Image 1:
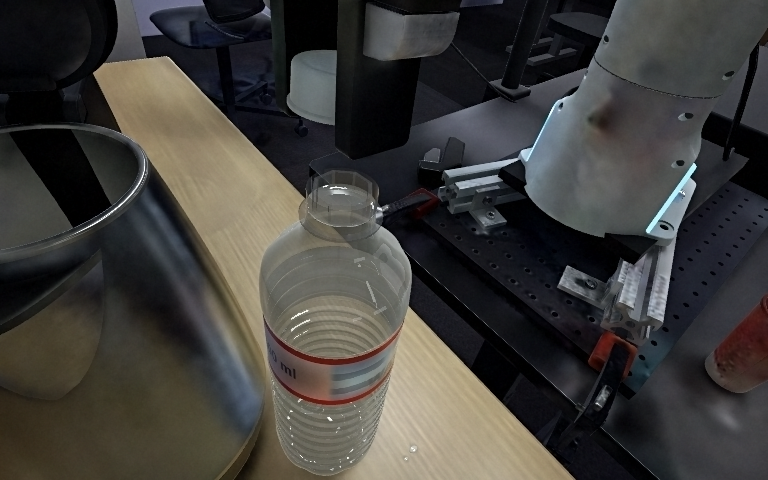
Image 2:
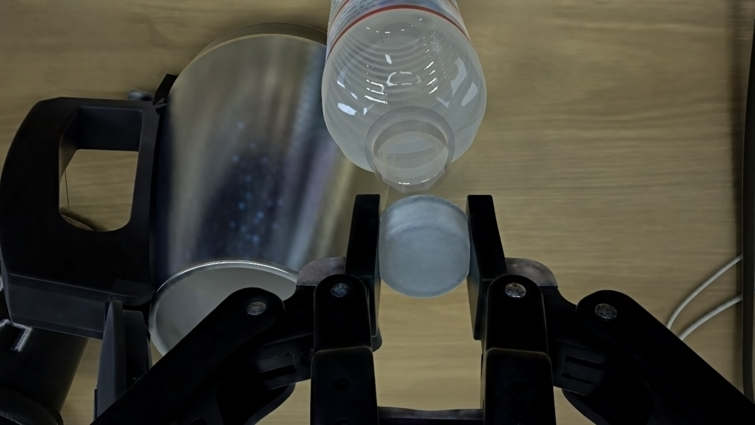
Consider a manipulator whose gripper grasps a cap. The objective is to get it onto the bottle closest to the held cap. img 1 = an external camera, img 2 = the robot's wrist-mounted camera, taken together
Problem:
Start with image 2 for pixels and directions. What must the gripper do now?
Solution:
Swing the cap's rear end 3° right and 4° to the far side, pivoting on its leading end. Move the cap 0.0044 m to the near side. Then guide it straight on.
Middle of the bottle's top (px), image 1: (342, 187)
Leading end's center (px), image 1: (337, 106)
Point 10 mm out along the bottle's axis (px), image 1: (344, 162)
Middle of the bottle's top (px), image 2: (412, 166)
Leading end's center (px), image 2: (422, 236)
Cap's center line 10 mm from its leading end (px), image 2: (423, 258)
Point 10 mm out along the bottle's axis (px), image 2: (414, 183)
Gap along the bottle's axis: 0.0309 m
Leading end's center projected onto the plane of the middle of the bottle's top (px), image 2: (414, 177)
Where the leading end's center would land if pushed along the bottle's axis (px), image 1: (333, 192)
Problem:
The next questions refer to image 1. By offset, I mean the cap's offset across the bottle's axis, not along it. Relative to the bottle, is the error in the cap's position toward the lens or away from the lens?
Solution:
Toward the lens
